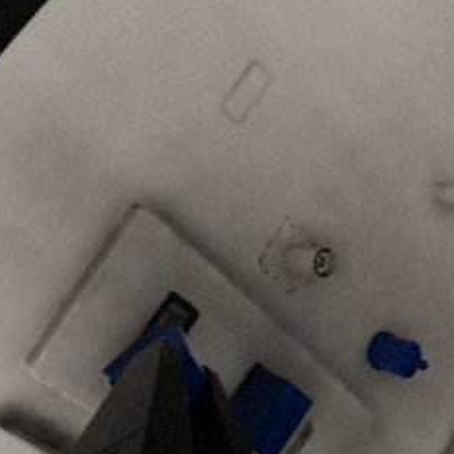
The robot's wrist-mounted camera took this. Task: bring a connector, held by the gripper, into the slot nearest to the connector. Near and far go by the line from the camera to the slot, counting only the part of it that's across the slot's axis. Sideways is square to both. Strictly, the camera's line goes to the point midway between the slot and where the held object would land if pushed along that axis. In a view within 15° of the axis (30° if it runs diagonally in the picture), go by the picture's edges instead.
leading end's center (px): x=135, y=356
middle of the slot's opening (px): x=161, y=339
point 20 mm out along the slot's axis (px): x=199, y=358
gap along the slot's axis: 2.7 mm
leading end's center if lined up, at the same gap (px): x=165, y=341
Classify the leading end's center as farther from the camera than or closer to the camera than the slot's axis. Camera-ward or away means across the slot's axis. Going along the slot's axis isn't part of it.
closer
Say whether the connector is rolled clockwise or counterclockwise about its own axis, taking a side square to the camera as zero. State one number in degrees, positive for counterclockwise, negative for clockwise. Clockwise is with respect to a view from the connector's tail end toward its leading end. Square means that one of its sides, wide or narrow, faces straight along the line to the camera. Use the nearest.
-21
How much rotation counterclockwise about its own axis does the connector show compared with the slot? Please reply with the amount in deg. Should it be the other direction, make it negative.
-16
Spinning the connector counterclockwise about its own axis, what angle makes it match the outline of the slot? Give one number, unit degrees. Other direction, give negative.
+16
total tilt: 1°
